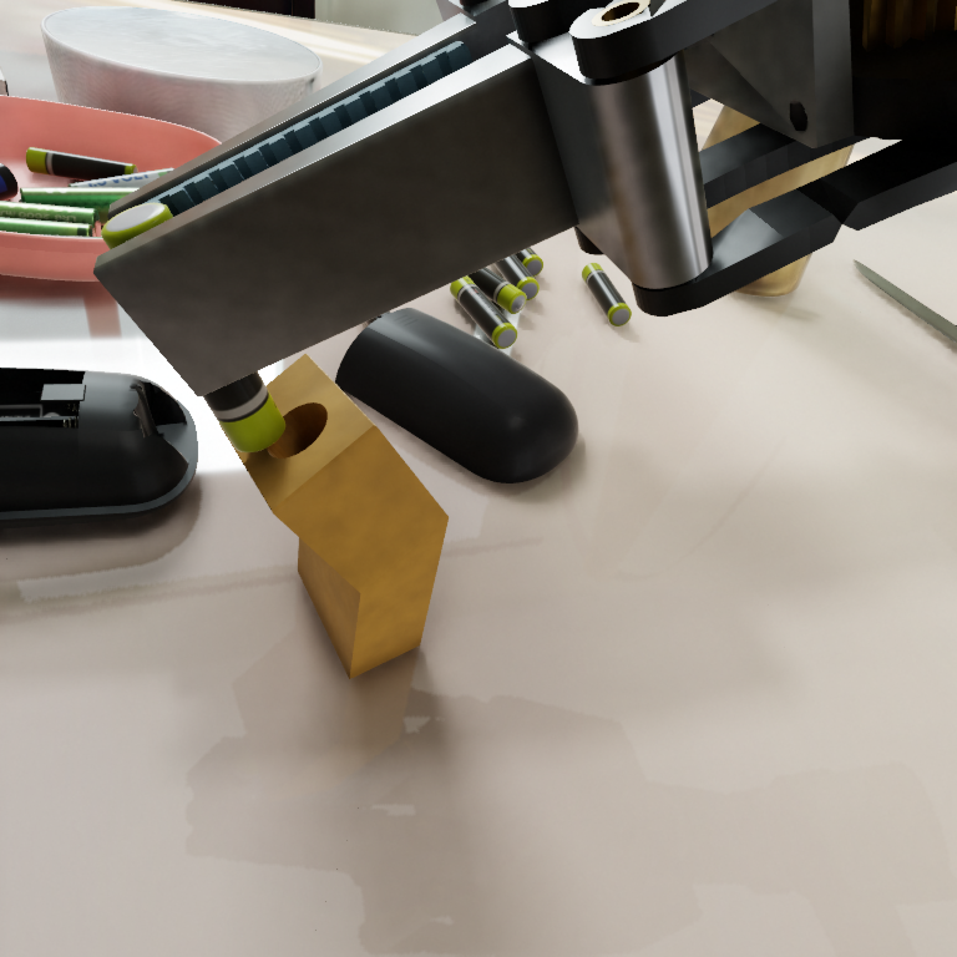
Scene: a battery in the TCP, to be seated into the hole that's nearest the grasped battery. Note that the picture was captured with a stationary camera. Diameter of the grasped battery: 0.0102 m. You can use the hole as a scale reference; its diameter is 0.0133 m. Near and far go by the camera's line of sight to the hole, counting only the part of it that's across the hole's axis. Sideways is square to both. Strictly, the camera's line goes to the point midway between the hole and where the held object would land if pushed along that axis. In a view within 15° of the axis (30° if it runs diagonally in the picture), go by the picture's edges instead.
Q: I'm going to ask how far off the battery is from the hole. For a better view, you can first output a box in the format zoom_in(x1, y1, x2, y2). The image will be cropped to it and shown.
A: zoom_in(210, 330, 400, 520)
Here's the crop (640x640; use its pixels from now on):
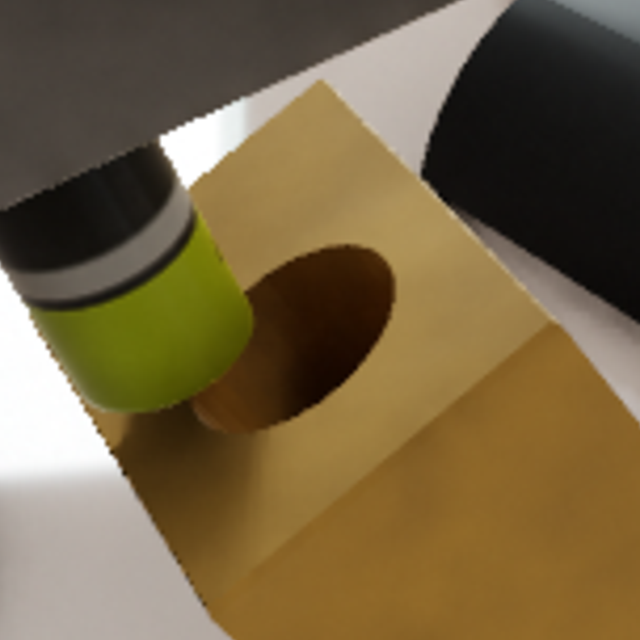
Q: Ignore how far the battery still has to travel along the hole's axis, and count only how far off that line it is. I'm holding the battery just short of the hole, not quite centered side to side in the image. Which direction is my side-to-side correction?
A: Rightward.
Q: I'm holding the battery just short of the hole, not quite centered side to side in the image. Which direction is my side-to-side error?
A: Leftward.
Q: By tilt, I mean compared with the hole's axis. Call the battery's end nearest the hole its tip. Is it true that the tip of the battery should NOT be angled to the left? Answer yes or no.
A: yes
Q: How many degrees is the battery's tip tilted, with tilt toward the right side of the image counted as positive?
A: -11.9°
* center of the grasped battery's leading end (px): [177, 369]
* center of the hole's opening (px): [291, 336]
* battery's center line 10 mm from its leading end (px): [95, 230]
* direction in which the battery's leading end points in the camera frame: [0.23, 0.69, 0.69]
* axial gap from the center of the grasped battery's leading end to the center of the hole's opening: 1.0 mm
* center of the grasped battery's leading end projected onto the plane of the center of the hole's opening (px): [188, 380]
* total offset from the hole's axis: 6.8 mm
